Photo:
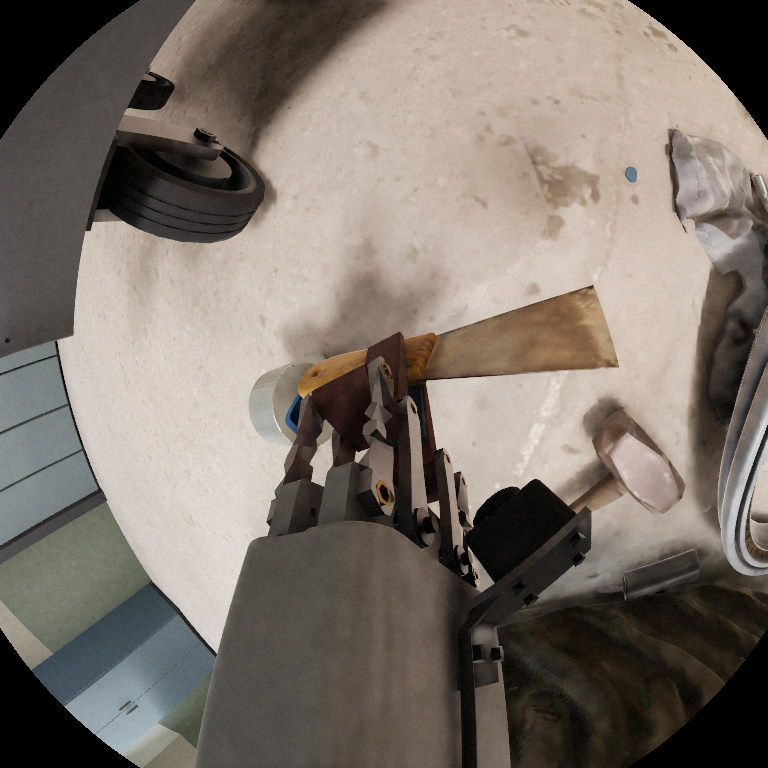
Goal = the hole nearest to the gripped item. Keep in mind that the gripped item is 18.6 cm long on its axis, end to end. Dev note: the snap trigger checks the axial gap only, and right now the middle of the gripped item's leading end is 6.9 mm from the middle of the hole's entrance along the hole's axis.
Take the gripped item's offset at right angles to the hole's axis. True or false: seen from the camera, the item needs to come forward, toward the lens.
False
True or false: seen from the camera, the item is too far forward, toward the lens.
True
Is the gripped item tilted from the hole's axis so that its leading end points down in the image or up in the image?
down
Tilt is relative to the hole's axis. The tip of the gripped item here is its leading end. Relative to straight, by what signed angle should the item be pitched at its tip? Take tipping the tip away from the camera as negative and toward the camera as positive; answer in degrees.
-3°
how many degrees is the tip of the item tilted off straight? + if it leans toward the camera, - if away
+3°
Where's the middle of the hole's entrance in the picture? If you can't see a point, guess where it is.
(309, 404)
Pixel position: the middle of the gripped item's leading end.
(308, 384)
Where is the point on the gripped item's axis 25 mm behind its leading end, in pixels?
(332, 378)
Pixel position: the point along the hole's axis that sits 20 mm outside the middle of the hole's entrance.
(326, 403)
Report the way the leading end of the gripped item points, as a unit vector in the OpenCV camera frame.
[-0.78, 0.15, 0.61]
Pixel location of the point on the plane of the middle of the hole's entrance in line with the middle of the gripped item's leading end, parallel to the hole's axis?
(303, 385)
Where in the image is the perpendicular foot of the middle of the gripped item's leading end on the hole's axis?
(315, 404)
